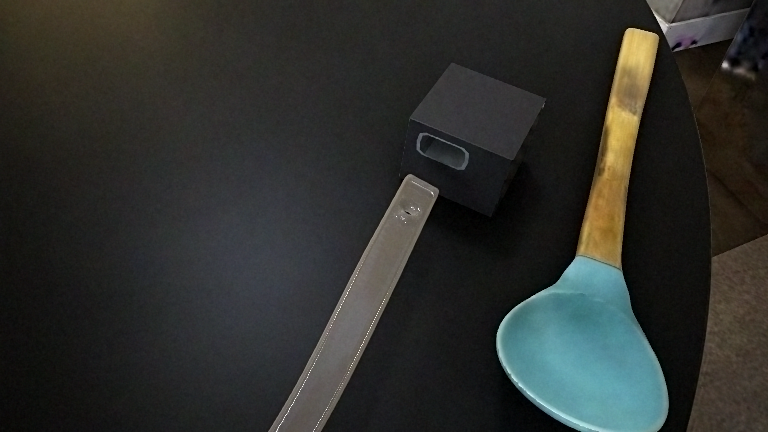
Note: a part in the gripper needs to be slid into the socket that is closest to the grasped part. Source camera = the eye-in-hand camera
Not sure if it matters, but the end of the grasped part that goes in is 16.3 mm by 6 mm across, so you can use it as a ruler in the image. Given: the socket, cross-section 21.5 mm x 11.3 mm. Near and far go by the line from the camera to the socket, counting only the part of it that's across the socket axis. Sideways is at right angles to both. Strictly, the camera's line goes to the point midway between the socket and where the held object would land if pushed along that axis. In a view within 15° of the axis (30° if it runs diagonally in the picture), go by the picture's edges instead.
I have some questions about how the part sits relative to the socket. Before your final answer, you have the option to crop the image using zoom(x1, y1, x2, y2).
zoom(280, 120, 480, 320)
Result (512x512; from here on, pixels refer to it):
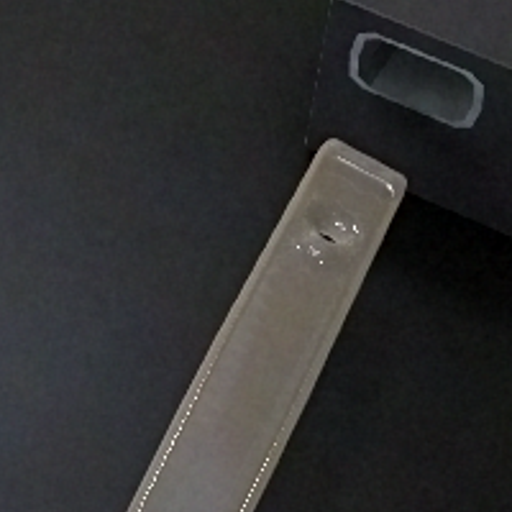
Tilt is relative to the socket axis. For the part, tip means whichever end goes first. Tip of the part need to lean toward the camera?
Yes
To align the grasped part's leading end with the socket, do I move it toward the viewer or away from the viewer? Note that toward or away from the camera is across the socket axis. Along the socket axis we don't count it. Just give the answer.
Toward
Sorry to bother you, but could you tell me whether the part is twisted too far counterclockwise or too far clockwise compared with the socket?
Clockwise
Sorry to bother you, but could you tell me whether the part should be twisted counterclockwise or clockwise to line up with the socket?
Counterclockwise
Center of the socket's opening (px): x=415, y=80
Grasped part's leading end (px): x=365, y=163
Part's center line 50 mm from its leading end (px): x=259, y=364
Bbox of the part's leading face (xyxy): [323, 135, 409, 192]
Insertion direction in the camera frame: [0.45, -0.64, 0.62]
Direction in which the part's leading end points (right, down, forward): [0.35, -0.62, 0.70]
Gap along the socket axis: 17 mm
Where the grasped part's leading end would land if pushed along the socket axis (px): x=405, y=103
